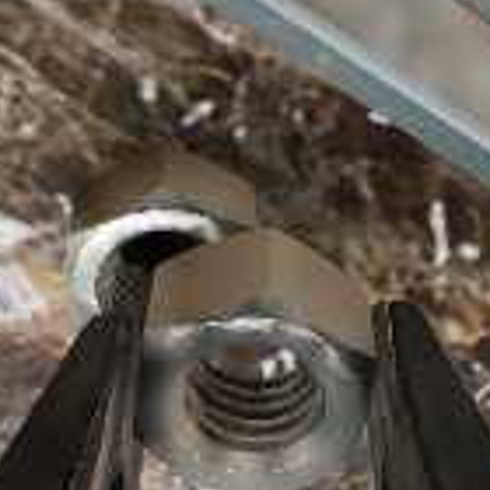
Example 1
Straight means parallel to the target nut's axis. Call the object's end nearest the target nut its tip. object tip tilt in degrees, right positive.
6
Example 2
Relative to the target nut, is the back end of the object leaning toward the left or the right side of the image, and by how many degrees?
Toward the left side, 6 degrees
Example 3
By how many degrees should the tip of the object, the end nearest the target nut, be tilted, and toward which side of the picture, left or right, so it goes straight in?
6° to the left
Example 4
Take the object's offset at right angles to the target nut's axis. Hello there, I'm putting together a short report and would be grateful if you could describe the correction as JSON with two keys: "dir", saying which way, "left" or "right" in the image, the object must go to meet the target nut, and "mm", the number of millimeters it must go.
{"dir": "left", "mm": 11}
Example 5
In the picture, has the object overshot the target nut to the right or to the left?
It has overshot to the right.
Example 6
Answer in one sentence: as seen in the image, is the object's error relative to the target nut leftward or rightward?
Its error is rightward.
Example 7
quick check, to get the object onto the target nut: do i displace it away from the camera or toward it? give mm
away from the camera, 1 mm
